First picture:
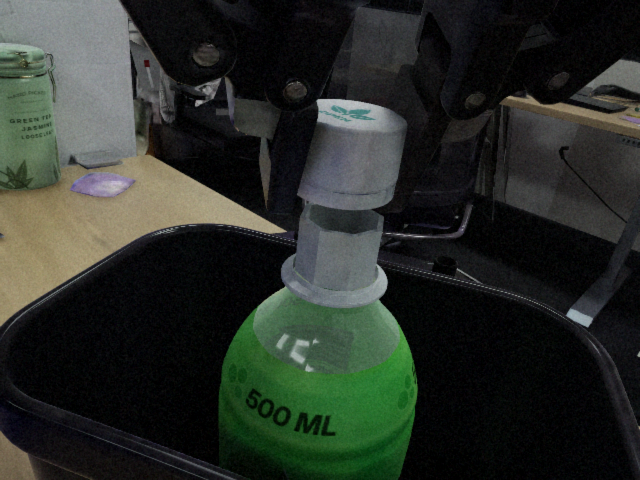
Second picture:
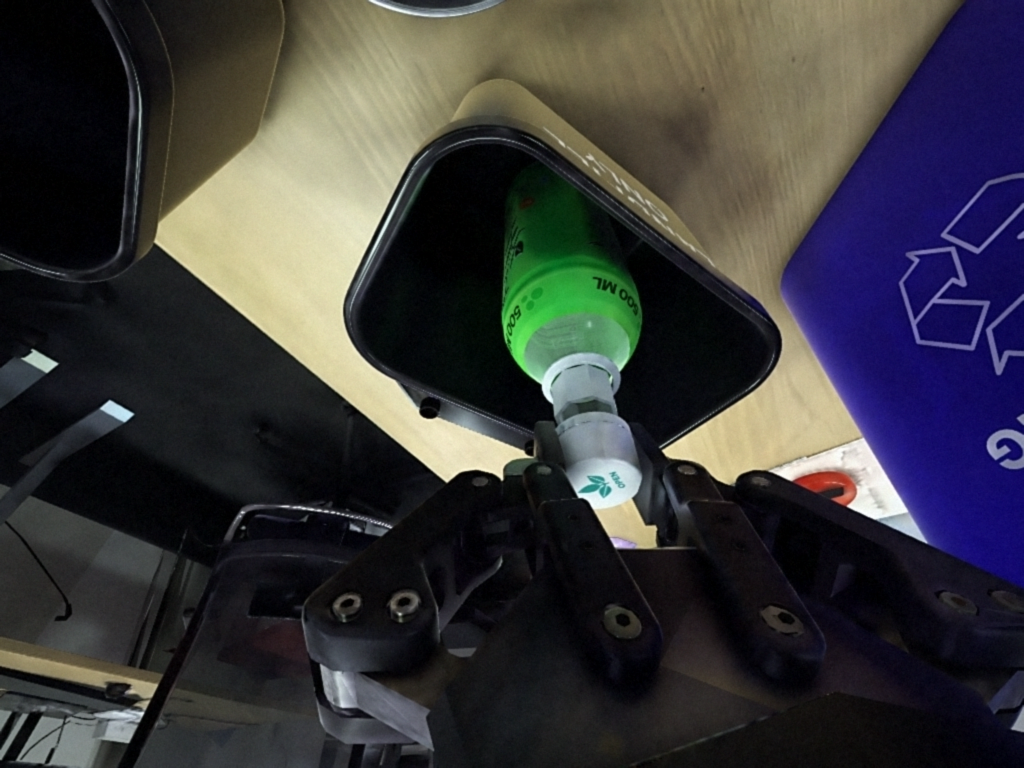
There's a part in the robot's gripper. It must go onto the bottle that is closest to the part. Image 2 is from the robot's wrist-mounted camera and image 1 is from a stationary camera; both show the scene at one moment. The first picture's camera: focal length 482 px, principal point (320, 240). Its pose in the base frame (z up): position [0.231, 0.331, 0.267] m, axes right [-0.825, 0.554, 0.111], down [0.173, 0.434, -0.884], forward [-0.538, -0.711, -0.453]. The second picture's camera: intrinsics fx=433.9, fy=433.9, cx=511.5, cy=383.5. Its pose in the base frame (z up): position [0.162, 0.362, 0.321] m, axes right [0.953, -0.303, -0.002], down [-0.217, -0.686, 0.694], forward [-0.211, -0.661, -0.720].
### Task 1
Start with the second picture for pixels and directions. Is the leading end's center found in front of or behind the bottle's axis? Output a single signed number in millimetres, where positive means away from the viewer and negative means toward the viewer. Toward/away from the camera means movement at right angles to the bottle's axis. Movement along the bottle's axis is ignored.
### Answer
2.9
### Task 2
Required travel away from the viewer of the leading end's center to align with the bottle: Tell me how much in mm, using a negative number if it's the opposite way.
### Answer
-2.9
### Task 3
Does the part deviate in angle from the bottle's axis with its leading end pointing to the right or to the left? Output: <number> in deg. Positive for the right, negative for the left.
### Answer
-1.1
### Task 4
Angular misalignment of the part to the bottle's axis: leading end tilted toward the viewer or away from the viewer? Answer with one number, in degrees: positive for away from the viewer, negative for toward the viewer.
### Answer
2.0
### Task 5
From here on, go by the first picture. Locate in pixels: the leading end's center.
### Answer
(341, 187)
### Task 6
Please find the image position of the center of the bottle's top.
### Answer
(342, 216)
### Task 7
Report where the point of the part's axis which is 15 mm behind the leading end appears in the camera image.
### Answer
(348, 134)
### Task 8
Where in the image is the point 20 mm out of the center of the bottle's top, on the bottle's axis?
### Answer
(353, 147)
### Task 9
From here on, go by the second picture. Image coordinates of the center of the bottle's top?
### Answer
(586, 418)
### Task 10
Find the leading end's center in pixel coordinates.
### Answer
(590, 439)
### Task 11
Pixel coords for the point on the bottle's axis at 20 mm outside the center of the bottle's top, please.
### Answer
(593, 461)
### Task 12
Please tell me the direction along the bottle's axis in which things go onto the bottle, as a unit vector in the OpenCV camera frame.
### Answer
[0.00, -0.69, 0.72]
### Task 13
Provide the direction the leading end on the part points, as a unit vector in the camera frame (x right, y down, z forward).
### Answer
[-0.01, -0.67, 0.75]
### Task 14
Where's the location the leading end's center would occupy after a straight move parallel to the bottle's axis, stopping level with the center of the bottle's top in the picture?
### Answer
(587, 423)
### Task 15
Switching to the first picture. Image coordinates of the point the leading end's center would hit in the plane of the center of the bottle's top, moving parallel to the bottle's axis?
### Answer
(337, 212)
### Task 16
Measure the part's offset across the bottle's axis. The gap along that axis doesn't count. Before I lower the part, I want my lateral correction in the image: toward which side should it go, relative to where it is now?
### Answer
The right.
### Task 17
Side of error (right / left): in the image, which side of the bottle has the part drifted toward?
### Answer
Left
